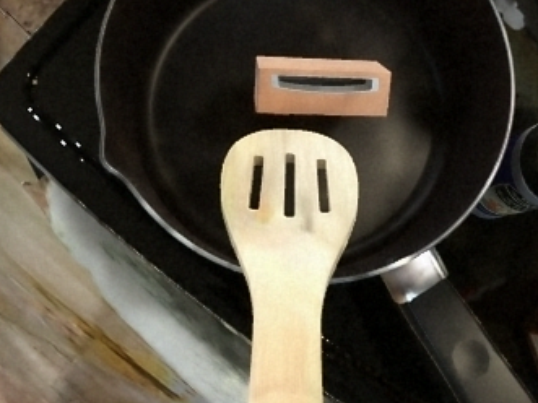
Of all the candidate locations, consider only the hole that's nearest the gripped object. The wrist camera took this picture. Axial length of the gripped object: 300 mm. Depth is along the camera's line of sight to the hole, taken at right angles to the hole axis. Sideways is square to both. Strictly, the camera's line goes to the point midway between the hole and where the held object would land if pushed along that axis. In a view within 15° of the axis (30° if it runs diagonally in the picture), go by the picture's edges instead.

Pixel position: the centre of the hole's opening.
[325, 84]
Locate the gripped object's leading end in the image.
[290, 133]
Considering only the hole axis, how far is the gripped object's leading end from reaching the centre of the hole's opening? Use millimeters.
Unclear from this far: roughly 0 to 6 mm. A closer look would settle it.
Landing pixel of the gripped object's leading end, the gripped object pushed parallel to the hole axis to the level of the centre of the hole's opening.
[290, 132]
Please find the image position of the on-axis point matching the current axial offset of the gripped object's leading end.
[326, 86]
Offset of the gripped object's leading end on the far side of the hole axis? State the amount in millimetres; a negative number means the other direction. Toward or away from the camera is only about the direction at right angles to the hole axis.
14.3
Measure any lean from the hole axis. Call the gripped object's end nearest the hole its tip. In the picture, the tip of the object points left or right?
right
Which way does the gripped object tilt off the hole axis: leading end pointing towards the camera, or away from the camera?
towards
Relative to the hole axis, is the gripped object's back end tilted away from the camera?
yes
